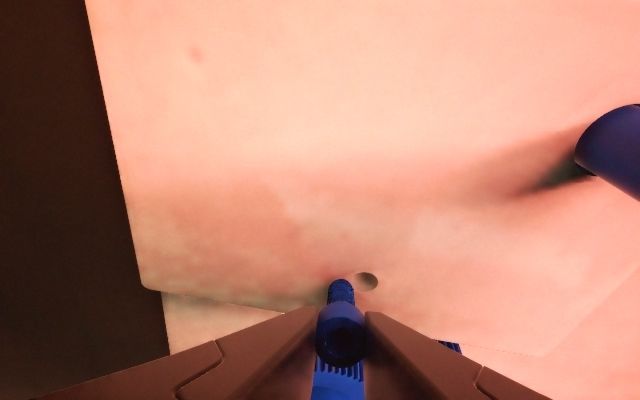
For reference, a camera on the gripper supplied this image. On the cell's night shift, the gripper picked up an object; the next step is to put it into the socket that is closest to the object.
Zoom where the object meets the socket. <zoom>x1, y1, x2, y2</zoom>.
<zoom>250, 210, 440, 400</zoom>
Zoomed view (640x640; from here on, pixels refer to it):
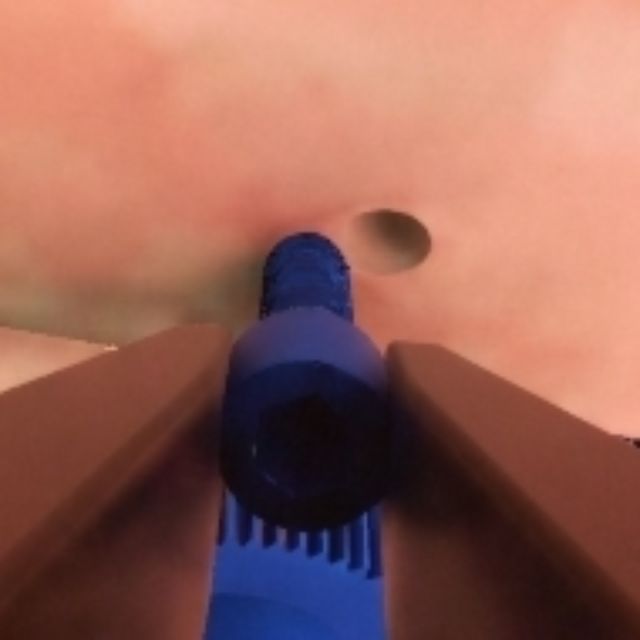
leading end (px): (306, 273)
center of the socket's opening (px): (383, 244)
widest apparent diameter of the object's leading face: 87 px
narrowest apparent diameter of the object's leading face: 81 px
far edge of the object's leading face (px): (308, 314)
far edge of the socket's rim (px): (383, 276)
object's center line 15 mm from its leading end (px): (306, 352)
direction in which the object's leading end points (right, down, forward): [0.07, -0.12, 0.99]
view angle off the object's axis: 24 deg
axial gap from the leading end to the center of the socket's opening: 3.6 mm
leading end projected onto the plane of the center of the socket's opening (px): (306, 244)
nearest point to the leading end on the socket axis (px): (385, 274)
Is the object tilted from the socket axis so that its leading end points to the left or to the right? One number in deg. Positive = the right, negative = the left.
-1
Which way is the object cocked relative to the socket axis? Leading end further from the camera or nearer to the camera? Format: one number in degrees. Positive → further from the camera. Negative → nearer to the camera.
25
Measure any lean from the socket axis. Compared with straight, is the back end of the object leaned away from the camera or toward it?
Toward the camera
